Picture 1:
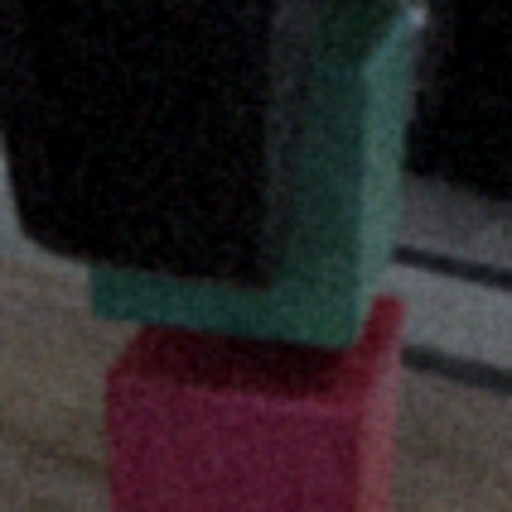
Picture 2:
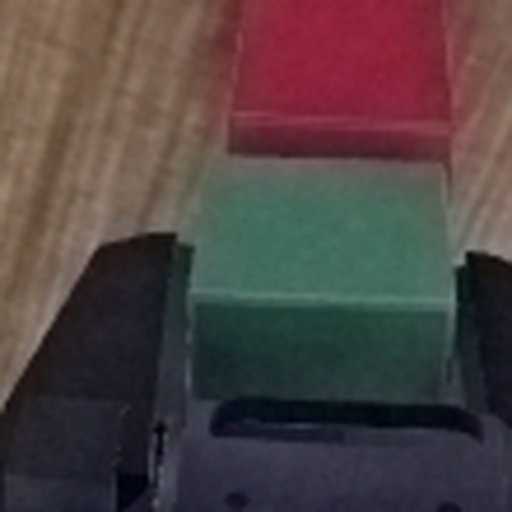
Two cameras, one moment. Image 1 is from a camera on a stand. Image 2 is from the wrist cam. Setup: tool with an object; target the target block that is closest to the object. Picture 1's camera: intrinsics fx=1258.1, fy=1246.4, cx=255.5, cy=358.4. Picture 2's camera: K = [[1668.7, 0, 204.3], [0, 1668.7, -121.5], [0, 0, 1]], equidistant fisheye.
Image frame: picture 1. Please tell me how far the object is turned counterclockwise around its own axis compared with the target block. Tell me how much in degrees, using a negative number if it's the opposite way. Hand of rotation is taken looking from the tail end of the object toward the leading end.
1
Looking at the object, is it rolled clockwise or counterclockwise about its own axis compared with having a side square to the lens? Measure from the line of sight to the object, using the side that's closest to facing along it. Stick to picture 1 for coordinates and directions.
clockwise
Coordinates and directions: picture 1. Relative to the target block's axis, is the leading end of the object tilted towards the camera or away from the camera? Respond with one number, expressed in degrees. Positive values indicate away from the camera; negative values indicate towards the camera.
1
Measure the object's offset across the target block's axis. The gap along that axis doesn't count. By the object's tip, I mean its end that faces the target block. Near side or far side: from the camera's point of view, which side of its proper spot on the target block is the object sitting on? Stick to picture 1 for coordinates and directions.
Far side
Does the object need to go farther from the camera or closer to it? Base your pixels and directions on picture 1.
Closer to the camera, by 2.3 mm.
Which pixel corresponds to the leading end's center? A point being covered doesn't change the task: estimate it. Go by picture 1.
(253, 278)
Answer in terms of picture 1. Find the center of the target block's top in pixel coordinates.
(263, 330)
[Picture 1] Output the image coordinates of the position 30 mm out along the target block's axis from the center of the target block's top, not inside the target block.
(267, 79)
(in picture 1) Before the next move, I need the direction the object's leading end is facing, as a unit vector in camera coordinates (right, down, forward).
[-0.01, 0.87, 0.50]
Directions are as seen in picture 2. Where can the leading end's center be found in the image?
(320, 252)
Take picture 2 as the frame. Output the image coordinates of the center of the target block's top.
(336, 217)
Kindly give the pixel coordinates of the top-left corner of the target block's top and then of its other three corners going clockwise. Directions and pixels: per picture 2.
(226, 114), (458, 124), (439, 311), (222, 302)
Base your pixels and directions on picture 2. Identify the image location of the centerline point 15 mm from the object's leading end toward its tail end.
(319, 323)
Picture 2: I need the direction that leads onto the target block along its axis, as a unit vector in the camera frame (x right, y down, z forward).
[0.08, -0.37, 0.93]
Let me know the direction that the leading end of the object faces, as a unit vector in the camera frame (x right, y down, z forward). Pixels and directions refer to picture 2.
[0.07, -0.37, 0.92]
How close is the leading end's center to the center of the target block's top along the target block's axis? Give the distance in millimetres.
5.7 mm
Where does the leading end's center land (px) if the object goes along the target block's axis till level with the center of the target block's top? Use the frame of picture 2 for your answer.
(321, 228)
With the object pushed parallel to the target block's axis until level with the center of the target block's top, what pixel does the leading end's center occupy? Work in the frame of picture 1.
(252, 321)
